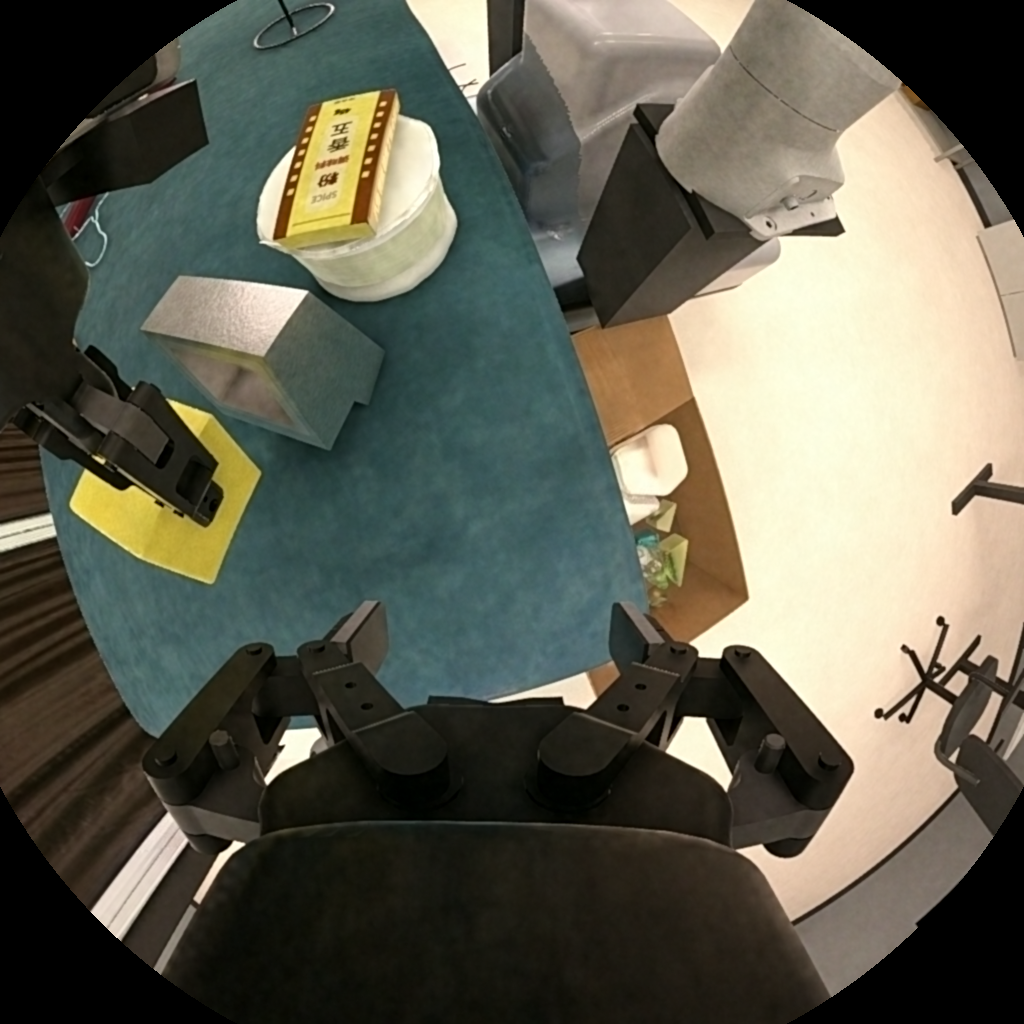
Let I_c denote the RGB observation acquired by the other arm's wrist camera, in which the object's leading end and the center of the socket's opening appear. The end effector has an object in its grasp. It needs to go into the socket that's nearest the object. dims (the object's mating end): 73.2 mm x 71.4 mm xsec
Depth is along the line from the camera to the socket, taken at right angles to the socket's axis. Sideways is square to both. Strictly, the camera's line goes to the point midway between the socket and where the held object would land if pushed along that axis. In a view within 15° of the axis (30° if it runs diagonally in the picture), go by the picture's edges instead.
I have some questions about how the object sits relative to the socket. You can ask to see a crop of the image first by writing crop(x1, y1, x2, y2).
crop(20, 310, 400, 690)
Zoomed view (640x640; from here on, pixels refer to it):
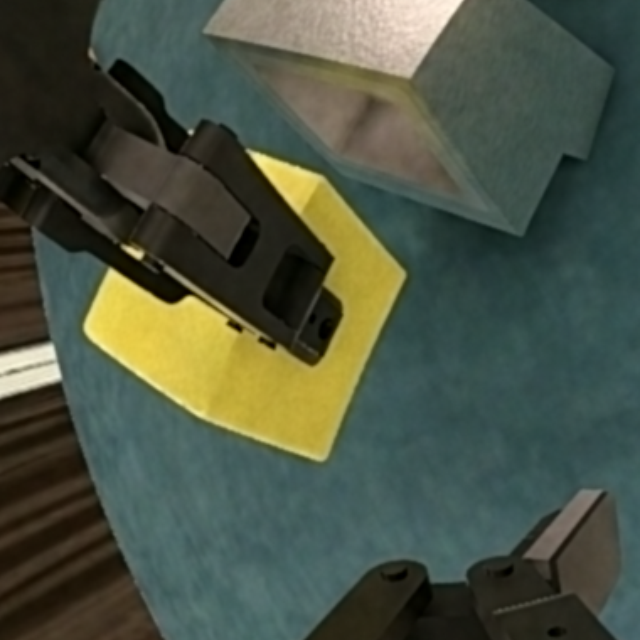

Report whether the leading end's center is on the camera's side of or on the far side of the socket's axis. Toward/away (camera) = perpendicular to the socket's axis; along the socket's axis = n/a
camera's side

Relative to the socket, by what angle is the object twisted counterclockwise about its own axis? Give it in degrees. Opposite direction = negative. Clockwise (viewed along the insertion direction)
-1

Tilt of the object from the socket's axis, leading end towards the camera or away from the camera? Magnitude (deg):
away, 4°

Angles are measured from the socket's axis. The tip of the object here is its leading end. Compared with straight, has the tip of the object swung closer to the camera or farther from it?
farther

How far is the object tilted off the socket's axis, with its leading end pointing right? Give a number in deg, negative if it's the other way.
4

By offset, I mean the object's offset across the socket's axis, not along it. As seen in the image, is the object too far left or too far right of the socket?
Too far left
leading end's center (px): [299, 201]
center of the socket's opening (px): [360, 133]
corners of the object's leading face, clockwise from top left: [188, 123], [324, 174], [413, 275], [283, 221]
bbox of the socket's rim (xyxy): [247, 62, 472, 201]
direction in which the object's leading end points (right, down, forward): [0.29, -0.89, 0.35]
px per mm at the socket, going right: 2.6

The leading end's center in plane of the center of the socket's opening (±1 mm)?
no
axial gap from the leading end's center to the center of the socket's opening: 32.9 mm
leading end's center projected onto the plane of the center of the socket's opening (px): [345, 117]
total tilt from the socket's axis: 5°
